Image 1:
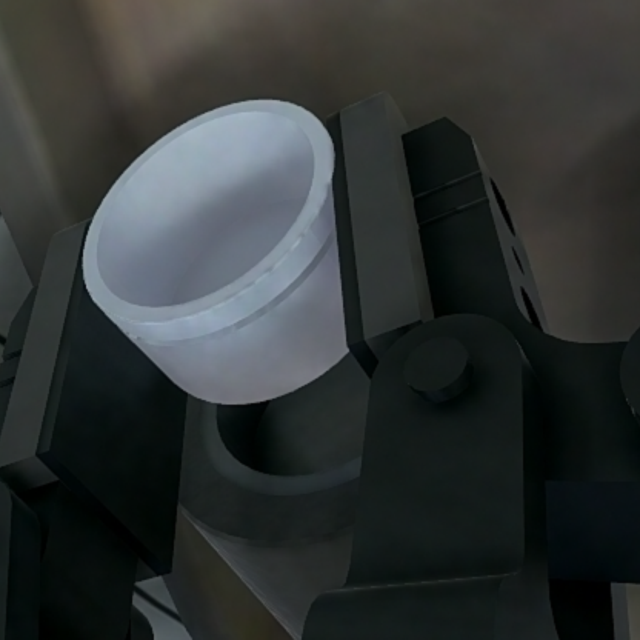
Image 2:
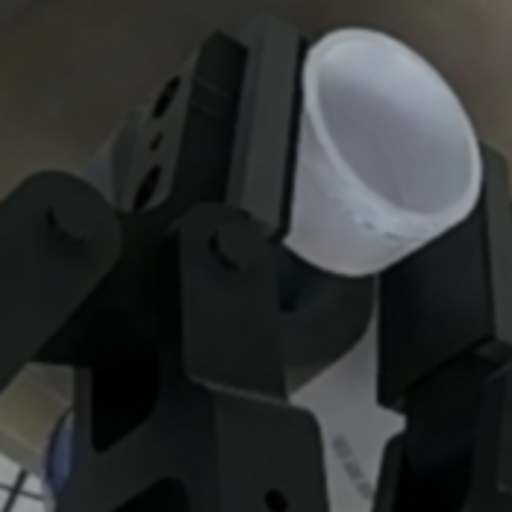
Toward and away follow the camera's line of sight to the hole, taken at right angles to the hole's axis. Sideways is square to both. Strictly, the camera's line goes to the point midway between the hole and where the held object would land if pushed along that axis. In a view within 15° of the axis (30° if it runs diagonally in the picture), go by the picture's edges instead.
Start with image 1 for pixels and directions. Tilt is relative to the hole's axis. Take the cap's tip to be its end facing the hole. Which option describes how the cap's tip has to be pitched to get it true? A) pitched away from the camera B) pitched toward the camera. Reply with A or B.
B
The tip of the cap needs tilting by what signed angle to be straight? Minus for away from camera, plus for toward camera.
+7°
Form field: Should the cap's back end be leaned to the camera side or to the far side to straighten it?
The back end should be leaned 7° to the far side.
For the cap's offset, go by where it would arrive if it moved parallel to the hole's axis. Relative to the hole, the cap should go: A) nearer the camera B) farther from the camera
B
